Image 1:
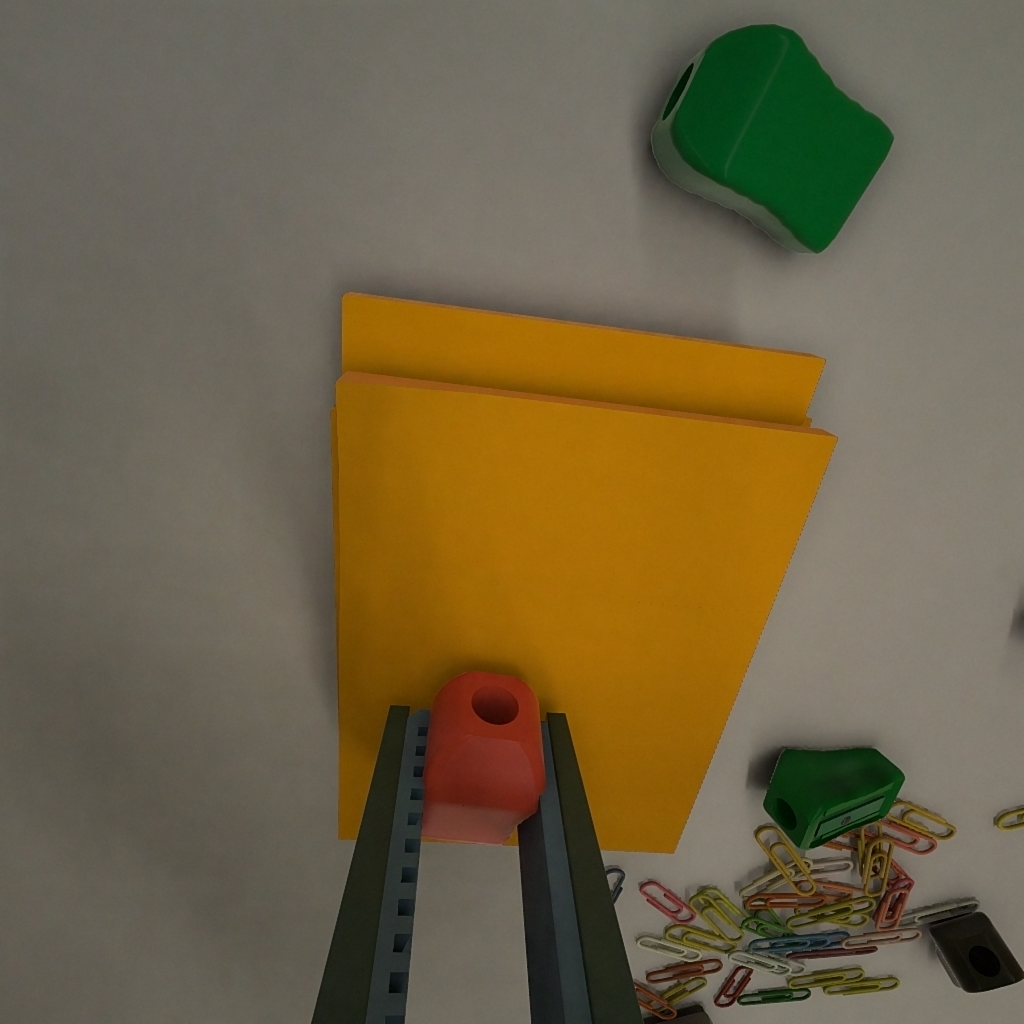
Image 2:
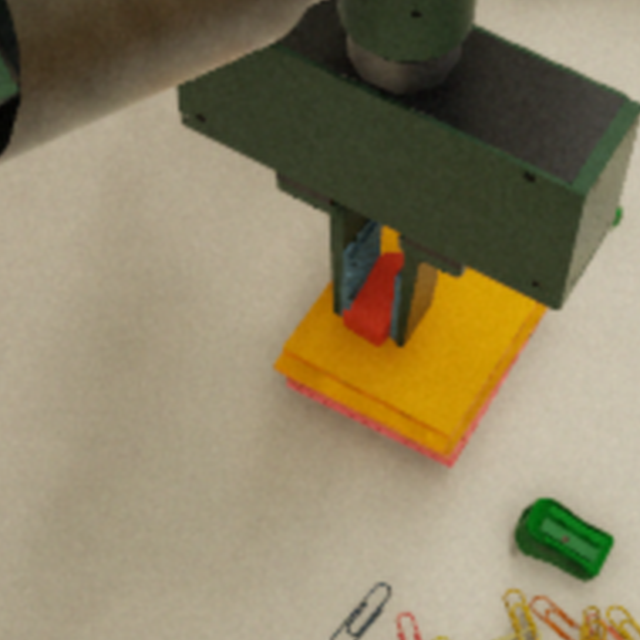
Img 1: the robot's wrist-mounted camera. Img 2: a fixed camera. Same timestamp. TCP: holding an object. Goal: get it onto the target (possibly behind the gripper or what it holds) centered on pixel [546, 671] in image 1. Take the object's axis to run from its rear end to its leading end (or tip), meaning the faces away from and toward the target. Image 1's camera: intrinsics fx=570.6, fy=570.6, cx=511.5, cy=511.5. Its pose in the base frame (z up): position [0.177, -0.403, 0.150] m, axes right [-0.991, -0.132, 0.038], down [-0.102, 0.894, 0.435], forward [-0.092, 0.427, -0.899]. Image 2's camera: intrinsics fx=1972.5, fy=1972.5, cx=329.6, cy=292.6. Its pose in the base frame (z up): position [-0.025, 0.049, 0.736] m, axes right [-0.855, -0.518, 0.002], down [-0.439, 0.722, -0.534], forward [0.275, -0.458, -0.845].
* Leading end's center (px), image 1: (475, 738)
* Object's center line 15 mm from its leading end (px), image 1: (473, 814)
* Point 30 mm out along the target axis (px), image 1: (566, 820)
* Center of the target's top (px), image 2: (429, 297)
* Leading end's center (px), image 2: (386, 305)
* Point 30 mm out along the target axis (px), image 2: (432, 256)
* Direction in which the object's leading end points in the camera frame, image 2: [0.04, 0.48, 0.88]
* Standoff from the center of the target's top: 3.6 mm
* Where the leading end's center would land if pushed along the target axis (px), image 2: (386, 310)
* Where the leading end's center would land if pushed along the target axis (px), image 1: (475, 723)

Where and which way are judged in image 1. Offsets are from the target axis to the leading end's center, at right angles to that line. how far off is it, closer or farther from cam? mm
farther, 12.1 mm

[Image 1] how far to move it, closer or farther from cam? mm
closer, 12.1 mm

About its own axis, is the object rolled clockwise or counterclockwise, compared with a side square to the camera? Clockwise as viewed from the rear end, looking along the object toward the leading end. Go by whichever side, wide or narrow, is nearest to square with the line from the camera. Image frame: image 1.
Clockwise

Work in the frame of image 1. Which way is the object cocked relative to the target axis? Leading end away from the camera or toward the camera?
Toward

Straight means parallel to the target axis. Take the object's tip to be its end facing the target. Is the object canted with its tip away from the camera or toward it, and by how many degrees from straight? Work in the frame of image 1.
Tip toward the camera, 4°

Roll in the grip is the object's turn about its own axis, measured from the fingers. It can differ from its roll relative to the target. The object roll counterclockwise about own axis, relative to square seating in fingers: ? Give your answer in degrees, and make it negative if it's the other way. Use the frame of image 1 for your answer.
-6

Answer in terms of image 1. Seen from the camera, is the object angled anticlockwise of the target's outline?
No

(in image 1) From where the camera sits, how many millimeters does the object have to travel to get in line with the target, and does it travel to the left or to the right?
13.9 mm, to the right

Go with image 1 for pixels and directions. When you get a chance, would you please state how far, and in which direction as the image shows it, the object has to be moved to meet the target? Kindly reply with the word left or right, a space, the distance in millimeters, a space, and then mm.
right 13.9 mm

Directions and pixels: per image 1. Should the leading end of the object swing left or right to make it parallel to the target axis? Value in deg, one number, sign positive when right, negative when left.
-1
